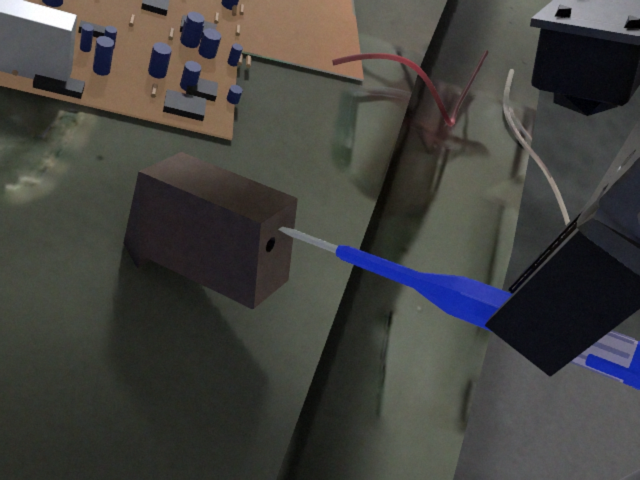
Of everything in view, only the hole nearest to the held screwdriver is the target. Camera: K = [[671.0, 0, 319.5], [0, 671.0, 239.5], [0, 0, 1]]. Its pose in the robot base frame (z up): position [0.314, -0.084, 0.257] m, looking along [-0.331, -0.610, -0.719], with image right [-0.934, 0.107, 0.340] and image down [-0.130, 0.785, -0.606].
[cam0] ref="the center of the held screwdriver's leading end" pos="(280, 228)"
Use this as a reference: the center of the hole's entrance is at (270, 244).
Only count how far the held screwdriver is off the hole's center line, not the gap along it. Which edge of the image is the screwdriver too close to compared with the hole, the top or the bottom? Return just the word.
top
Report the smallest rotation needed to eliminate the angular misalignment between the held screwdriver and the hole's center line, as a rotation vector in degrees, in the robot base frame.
[-2, -2, 0]
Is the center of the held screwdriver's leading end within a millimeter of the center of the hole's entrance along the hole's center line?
Yes
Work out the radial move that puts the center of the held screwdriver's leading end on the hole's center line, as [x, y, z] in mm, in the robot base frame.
[2.7, 5.7, -4.5]
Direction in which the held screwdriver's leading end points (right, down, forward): [-0.85, -0.32, 0.42]
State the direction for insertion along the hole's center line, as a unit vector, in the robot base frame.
[0.71, -0.61, -0.35]
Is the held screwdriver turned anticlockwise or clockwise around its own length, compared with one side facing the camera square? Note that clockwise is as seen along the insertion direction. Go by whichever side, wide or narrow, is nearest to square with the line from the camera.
Anticlockwise
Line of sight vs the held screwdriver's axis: 61.5 degrees
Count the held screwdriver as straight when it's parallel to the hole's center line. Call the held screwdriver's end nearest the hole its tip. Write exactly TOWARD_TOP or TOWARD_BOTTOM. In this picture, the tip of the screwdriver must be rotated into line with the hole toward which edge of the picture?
TOWARD_TOP
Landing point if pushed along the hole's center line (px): (279, 227)
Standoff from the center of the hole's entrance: 0.4 mm
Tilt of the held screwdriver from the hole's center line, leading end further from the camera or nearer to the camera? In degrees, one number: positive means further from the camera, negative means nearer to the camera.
2.4
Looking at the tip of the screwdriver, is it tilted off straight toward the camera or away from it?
Away
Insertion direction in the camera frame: [-0.85, -0.36, 0.38]
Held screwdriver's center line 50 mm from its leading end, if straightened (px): (392, 275)
